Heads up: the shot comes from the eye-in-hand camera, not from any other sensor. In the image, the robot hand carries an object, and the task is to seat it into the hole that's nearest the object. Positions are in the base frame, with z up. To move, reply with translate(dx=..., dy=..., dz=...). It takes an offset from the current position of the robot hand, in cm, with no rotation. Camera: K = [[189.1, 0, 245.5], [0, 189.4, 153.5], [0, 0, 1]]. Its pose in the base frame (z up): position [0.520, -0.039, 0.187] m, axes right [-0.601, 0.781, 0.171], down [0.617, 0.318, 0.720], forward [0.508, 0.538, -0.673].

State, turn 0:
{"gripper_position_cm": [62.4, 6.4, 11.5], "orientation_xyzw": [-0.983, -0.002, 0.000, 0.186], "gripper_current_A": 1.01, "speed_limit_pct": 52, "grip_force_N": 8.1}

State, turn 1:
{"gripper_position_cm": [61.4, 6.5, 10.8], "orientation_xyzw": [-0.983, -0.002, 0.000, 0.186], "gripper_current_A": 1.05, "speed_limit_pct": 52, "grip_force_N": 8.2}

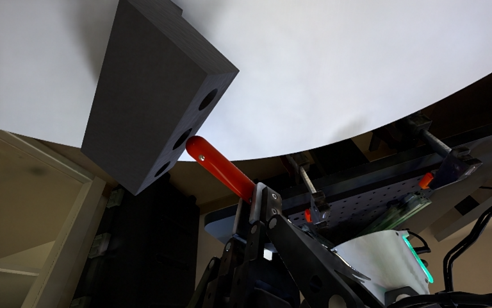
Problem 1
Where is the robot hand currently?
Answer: [61.4, 6.5, 10.8]
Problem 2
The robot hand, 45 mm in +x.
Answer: translate(dx=4.5, dy=0.0, dz=0.0)
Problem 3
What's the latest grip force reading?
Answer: 8.2 N
